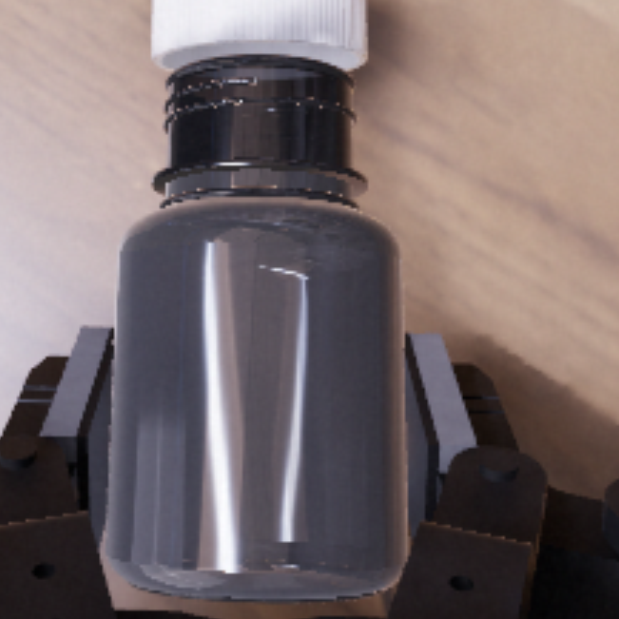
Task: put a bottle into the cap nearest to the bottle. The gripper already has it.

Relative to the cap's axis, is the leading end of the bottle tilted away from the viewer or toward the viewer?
away

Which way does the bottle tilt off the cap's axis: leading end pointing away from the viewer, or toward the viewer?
away

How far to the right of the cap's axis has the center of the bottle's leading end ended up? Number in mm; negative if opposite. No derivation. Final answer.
0.1

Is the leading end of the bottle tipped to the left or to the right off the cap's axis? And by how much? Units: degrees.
1 degree right

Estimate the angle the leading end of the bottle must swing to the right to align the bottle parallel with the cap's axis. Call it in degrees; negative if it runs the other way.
-1

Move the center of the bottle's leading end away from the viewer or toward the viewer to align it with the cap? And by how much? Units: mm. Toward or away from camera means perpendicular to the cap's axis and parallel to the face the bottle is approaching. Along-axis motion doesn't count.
Can't tell exactly from this view: probably between 5.0 mm toward and 7.0 mm away. A closer look or another angle would help.

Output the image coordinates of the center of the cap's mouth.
[259, 61]

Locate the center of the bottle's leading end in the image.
[259, 80]

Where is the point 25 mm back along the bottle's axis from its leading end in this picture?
[259, 225]

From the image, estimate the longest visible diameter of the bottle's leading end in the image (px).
189

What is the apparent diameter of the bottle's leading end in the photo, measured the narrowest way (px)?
55

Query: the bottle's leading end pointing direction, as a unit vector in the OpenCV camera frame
[0.02, -0.96, 0.29]

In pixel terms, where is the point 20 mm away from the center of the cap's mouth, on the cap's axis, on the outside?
[259, 178]

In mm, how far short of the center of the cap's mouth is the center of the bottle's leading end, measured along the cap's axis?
3.1 mm

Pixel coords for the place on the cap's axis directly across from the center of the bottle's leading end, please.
[259, 79]
